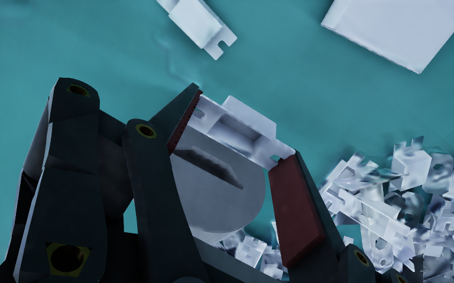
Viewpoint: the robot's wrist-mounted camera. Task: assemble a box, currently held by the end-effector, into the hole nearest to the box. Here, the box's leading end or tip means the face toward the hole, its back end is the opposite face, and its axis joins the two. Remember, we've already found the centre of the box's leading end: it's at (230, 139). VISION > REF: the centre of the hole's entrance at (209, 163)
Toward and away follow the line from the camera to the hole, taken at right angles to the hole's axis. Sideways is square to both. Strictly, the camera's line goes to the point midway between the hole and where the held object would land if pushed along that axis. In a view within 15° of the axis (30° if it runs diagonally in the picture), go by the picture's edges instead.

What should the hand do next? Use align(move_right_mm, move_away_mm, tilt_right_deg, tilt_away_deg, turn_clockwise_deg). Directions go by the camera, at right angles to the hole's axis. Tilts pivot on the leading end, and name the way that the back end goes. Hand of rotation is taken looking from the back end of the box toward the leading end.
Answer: align(0.4, 7.1, 0, 1, 0)
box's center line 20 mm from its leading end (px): (248, 120)
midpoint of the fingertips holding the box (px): (237, 132)
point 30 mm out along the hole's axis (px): (230, 140)
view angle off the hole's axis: 42.1°
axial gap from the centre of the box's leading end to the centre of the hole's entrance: 36.3 mm
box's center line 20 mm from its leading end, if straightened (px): (248, 120)
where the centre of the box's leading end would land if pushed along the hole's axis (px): (204, 168)
